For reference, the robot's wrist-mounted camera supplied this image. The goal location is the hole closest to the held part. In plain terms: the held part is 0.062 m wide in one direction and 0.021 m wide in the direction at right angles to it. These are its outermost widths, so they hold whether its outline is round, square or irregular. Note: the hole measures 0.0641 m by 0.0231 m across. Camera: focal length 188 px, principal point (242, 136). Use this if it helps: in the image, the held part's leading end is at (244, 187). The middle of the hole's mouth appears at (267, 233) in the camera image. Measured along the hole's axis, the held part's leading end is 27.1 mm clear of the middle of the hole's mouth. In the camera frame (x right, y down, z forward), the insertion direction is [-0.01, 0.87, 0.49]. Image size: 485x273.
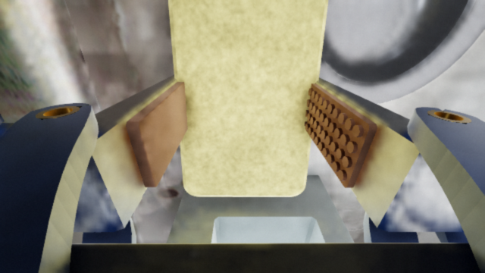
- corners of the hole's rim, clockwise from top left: (214, 216), (315, 216), (329, 254), (209, 254)
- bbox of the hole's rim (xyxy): [209, 216, 329, 254]
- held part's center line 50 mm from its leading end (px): (246, 96)
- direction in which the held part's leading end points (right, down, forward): [-0.01, 0.96, 0.28]
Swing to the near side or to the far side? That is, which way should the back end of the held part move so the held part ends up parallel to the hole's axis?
near side
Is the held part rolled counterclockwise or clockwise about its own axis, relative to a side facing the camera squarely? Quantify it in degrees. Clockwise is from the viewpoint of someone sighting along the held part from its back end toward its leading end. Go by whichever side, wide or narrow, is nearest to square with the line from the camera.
counterclockwise, 2 deg
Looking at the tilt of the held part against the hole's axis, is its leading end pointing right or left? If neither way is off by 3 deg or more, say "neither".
neither
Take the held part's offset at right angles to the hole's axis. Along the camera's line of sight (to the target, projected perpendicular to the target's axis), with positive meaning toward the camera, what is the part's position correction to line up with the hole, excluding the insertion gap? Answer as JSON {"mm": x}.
{"mm": 8}
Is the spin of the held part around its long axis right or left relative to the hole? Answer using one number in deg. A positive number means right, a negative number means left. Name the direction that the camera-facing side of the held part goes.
1
